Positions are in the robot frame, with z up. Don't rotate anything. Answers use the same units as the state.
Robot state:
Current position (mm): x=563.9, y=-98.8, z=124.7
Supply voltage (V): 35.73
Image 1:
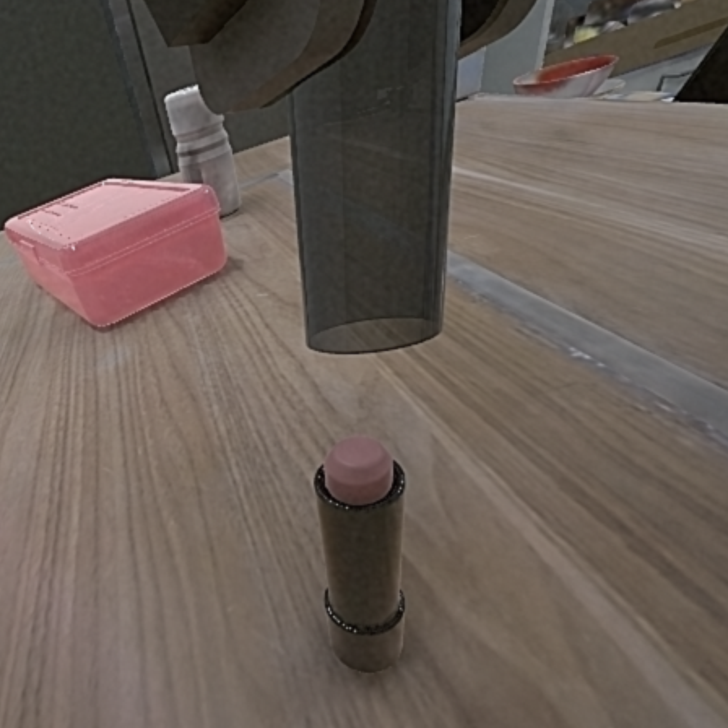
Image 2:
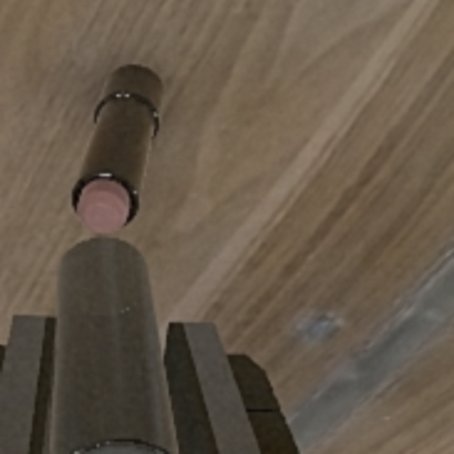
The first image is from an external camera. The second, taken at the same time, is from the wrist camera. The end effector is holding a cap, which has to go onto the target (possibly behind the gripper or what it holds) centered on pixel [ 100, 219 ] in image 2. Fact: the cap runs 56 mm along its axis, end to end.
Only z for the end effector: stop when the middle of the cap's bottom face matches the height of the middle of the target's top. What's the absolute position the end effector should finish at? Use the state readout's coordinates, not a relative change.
x=563.9, y=-98.8, z=104.9
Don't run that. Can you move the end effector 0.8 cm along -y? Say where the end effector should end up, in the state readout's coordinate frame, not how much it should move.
x=563.9, y=-106.8, z=124.7
